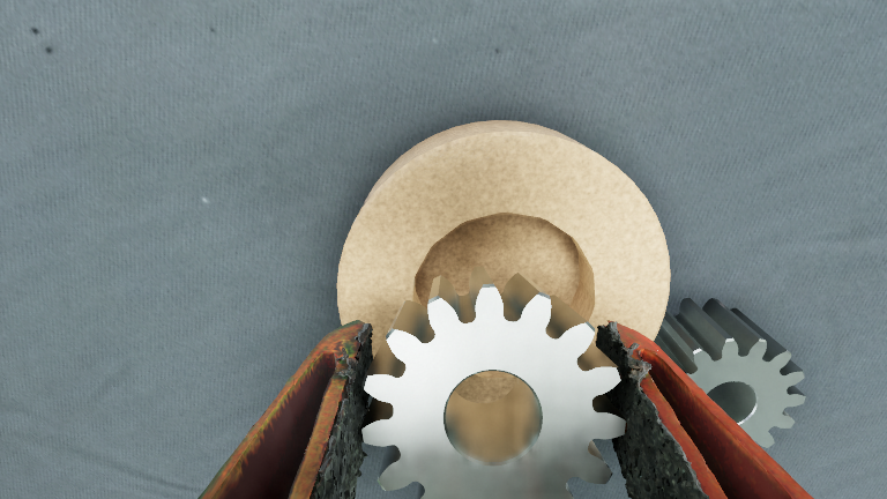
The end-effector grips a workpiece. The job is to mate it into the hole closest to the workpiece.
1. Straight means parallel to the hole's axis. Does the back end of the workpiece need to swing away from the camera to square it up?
Yes
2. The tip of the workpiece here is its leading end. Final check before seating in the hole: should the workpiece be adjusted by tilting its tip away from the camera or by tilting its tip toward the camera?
It should be adjusted by tilting its tip 16° toward the camera.
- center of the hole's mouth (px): [503, 300]
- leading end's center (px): [482, 367]
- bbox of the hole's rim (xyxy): [412, 213, 594, 378]
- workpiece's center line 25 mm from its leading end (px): [492, 417]
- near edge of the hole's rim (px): [486, 214]
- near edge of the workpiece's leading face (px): [460, 268]
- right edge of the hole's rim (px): [595, 282]
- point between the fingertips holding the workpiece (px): [485, 365]
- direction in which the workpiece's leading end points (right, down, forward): [0.01, -0.08, 1.00]
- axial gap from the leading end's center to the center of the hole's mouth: 28 mm
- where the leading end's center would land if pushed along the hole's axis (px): [473, 306]
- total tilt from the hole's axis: 16°
